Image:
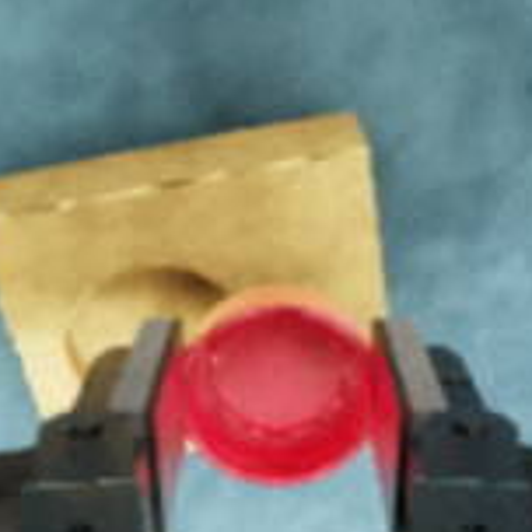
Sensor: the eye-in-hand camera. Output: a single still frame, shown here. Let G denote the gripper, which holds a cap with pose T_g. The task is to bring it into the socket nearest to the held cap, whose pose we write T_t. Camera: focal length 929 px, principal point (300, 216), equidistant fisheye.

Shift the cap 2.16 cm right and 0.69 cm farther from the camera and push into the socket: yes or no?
No. That move goes the wrong way. Swing the cap's back end 5° right and 13° farther from the camera, pivoting on its leading end. Move the cap 2.16 cm left and 0.69 cm farther from the camera. Then slide it straight in.
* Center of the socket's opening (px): (156, 344)
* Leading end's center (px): (277, 369)
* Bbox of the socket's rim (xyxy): [64, 265, 248, 414]
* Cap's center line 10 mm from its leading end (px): (278, 395)
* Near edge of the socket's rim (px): (147, 265)
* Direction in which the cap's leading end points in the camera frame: [-0.04, -0.27, 0.96]
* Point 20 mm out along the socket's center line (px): (156, 412)
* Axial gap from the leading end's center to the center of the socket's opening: 1.91 cm
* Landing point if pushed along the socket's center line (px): (267, 306)
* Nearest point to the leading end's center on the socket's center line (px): (156, 408)
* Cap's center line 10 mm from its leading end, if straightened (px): (284, 406)
